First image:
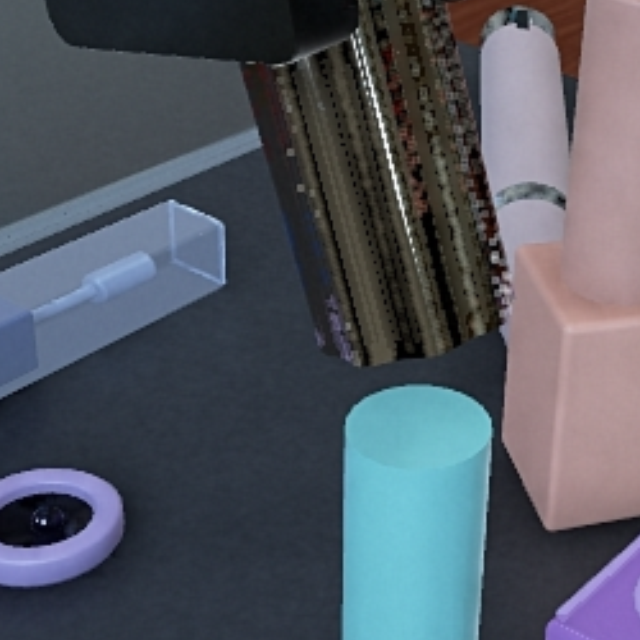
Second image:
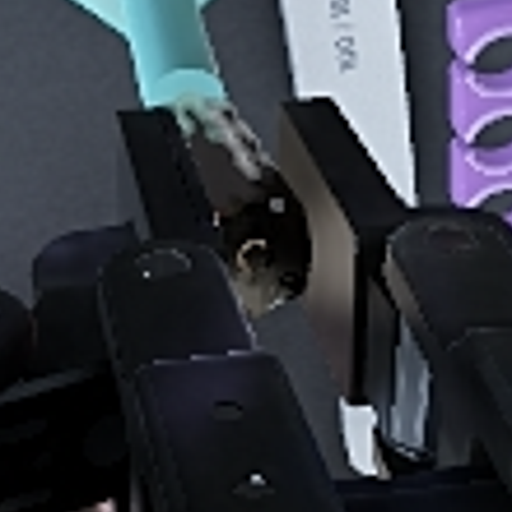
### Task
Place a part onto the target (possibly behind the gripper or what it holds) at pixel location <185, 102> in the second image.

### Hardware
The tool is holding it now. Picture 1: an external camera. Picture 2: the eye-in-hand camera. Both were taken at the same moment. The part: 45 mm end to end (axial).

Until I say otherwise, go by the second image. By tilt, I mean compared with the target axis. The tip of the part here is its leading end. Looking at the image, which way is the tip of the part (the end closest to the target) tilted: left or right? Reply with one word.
left
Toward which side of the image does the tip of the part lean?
Left
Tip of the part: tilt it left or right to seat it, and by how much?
Right by 5°
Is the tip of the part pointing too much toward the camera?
No
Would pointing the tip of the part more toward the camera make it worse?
No
